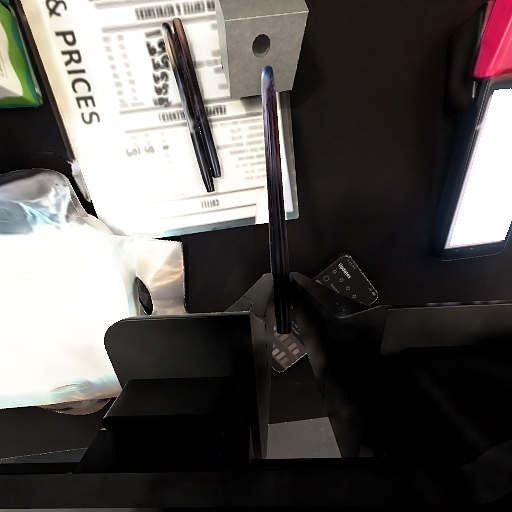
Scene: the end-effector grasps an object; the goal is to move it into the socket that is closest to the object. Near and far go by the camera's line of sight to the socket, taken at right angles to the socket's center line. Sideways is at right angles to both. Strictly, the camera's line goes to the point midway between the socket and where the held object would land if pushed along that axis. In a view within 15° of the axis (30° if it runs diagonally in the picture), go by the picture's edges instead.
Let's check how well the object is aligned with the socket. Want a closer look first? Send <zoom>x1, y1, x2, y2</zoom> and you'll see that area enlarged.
<zoom>220, 10, 360, 150</zoom>
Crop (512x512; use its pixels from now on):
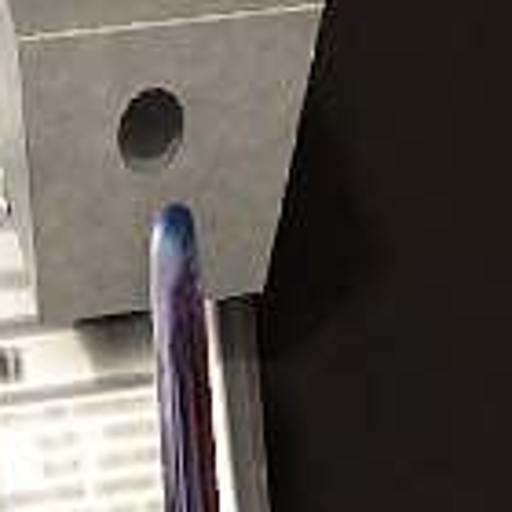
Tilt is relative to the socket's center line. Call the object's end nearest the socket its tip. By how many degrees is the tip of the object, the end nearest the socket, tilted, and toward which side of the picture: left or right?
11° to the right
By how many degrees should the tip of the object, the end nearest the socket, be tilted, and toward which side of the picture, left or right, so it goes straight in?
11° to the left
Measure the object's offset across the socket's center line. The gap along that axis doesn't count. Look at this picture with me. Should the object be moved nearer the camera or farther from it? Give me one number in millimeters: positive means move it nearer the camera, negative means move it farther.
+2.0 mm
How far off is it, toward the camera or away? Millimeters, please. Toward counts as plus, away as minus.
-2.0 mm
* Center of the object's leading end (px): [173, 224]
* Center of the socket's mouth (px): [151, 133]
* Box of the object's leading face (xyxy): [151, 200, 195, 247]
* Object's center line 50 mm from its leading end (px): [189, 468]
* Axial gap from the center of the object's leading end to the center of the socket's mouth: 18.7 mm
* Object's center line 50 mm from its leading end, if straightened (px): [245, 451]
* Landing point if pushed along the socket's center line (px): [149, 148]
